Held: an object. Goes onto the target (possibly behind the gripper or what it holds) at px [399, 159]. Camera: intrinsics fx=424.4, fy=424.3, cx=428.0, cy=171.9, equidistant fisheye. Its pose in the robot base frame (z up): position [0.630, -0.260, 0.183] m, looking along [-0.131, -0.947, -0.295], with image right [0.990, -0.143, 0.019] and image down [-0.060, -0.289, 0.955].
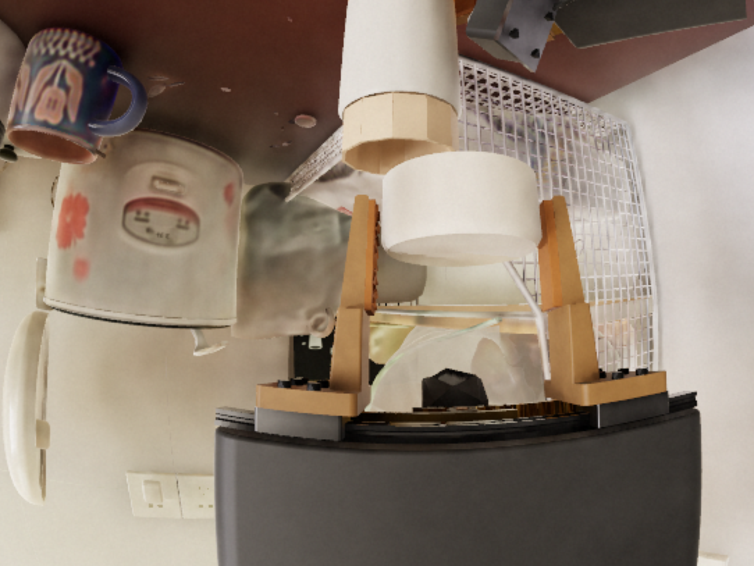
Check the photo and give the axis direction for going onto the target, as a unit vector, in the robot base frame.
[0.00, 0.00, -1.00]
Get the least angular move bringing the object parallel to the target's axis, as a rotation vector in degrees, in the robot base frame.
[6, 0, 0]
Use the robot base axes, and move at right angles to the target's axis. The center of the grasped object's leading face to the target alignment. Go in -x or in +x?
-x
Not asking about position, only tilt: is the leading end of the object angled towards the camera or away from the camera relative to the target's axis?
away
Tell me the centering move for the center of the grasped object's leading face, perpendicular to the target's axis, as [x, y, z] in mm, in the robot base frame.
[-24.8, -20.4, 0.0]
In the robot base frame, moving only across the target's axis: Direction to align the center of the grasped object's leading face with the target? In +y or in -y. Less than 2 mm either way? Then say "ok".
-y
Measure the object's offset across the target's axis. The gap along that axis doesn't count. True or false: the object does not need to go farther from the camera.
False
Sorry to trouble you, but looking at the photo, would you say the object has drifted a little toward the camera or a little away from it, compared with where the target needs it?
toward
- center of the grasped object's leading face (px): [459, 184]
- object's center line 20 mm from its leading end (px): [461, 242]
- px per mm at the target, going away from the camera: 0.8
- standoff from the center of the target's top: 18 mm
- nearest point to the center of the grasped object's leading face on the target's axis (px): [399, 202]
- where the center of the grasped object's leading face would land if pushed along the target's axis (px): [457, 136]
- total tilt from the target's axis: 6°
